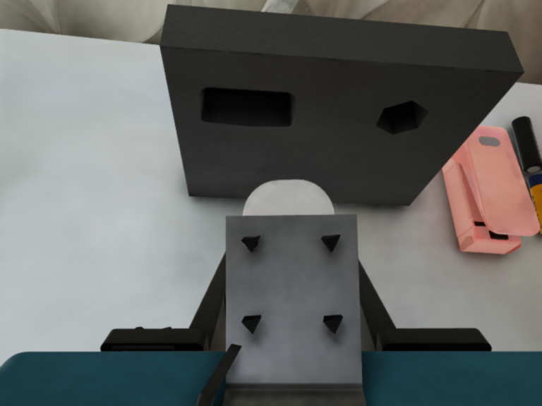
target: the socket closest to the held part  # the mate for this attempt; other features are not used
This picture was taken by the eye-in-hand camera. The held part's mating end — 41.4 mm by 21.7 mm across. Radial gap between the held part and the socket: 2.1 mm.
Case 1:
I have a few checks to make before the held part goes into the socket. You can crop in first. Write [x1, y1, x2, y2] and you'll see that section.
[180, 50, 430, 300]
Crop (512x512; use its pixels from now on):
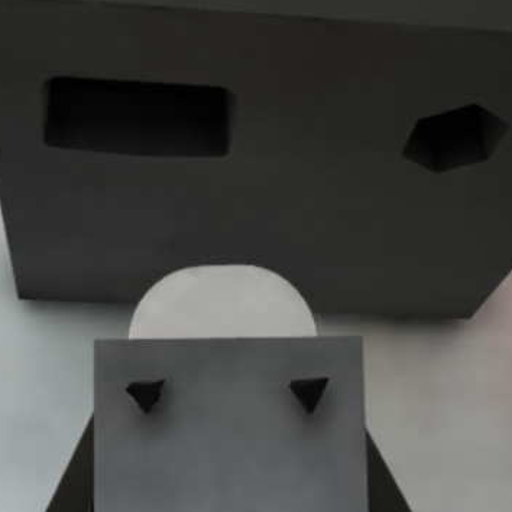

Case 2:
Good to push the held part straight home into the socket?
No. Swing the held part's rear end 15° closer to the camera, pivoting on its leading end. Roll it 10° clockwise, as seen from its rear end. Shift the held part 20 mm left and 14 mm closer to the camera. Then guide it straight in.

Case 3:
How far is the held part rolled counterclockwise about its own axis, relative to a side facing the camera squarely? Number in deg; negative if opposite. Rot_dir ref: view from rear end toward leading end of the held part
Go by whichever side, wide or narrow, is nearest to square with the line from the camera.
2
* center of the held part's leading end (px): (220, 273)
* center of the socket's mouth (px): (138, 120)
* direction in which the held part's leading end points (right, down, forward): [-0.01, -0.98, 0.22]
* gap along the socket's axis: 33 mm
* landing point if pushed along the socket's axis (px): (218, 160)
